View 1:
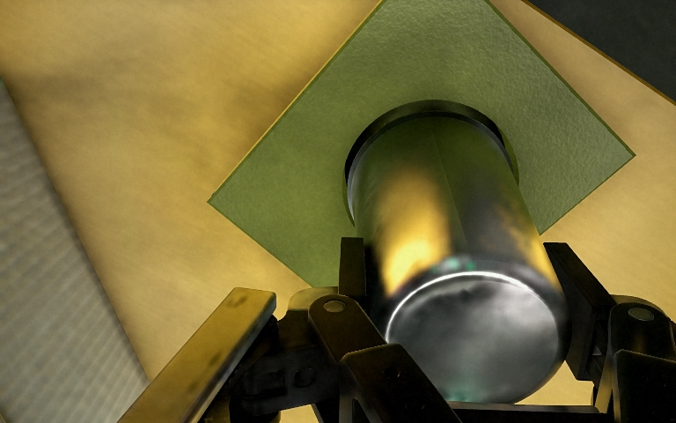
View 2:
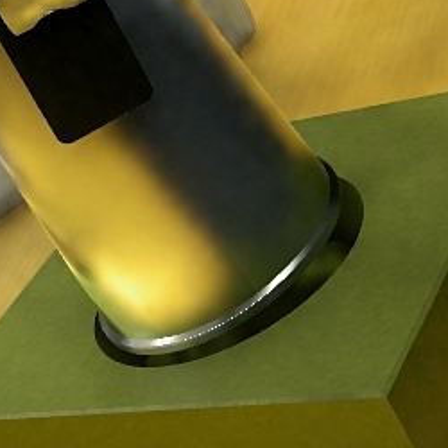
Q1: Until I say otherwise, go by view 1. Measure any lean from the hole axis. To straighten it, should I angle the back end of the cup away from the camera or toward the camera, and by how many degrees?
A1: Toward the camera, 5 degrees

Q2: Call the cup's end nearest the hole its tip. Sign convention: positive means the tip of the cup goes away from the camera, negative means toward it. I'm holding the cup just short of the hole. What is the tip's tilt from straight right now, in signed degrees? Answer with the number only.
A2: -5
